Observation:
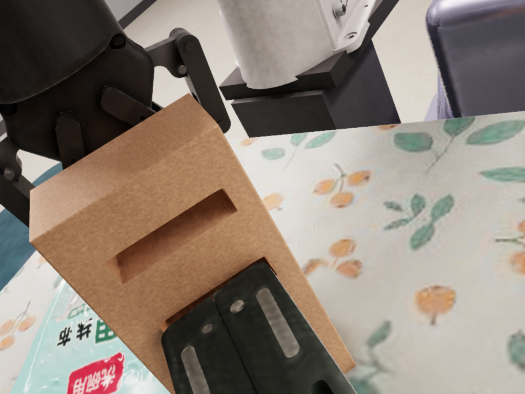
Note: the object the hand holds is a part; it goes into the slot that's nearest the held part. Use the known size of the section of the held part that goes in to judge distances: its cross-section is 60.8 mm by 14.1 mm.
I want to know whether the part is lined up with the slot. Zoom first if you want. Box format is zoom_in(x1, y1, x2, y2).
zoom_in(80, 154, 320, 394)
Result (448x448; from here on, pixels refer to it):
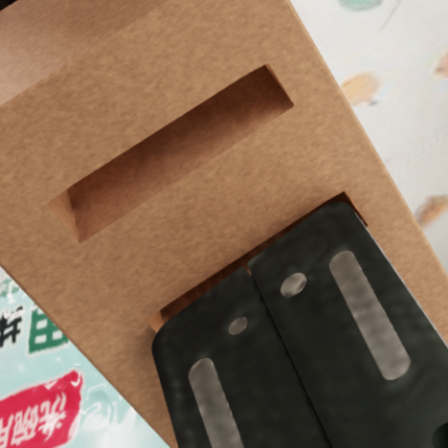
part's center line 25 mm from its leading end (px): (286, 339)
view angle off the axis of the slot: 39°
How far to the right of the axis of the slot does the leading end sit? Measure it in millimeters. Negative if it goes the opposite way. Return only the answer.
-1.1
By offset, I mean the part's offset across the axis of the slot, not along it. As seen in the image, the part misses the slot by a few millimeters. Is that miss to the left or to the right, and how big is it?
To the left, 1.1 mm
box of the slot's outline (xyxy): [144, 188, 368, 353]
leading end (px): (258, 280)
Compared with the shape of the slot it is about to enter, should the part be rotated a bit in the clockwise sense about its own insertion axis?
Yes
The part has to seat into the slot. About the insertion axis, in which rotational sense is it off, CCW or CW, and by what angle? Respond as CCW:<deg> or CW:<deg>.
CCW:4
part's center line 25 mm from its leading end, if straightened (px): (288, 341)
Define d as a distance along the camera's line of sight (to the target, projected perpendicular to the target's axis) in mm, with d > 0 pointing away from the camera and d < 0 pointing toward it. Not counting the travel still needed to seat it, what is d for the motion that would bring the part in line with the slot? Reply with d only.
2.4
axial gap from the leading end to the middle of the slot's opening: 6.0 mm
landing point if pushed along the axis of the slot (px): (252, 267)
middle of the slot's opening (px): (259, 271)
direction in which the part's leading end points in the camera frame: [-0.33, -0.39, 0.86]
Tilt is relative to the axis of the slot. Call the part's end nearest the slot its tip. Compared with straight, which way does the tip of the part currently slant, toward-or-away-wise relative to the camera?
Away from the camera
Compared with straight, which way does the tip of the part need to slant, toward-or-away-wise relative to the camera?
Toward the camera
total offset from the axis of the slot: 2.6 mm
